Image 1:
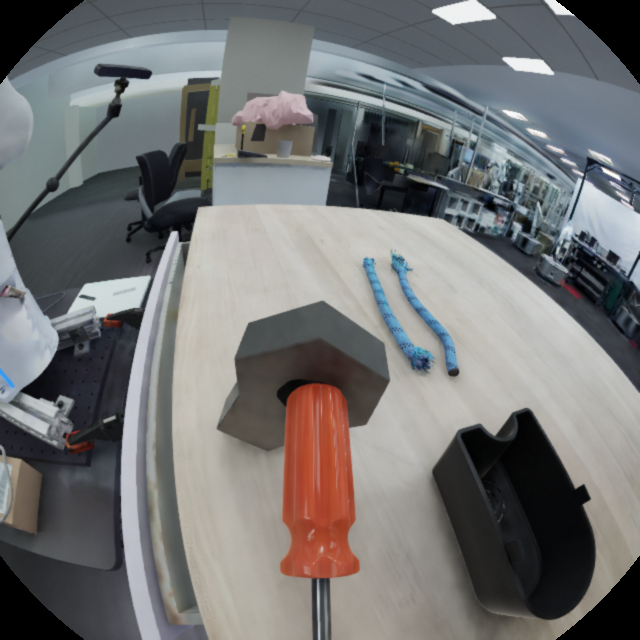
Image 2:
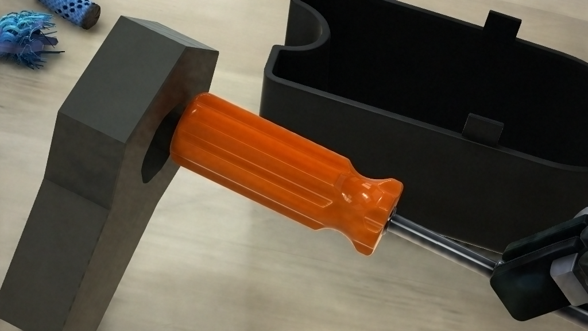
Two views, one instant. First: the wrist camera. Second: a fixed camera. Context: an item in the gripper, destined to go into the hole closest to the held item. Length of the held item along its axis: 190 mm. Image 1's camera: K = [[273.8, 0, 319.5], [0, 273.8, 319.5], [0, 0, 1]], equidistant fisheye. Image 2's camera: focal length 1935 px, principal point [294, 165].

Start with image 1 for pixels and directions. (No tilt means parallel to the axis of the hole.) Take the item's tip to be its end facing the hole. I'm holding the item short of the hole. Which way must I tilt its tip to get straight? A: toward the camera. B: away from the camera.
B
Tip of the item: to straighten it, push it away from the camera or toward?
Away
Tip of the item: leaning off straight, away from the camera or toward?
Toward
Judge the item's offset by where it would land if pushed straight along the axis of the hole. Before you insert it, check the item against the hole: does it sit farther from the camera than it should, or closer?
Closer
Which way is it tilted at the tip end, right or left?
left
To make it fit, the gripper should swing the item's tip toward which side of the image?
Right
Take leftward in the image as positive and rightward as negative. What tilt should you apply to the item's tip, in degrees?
-5°
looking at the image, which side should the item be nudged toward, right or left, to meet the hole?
left
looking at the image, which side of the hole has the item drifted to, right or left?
right
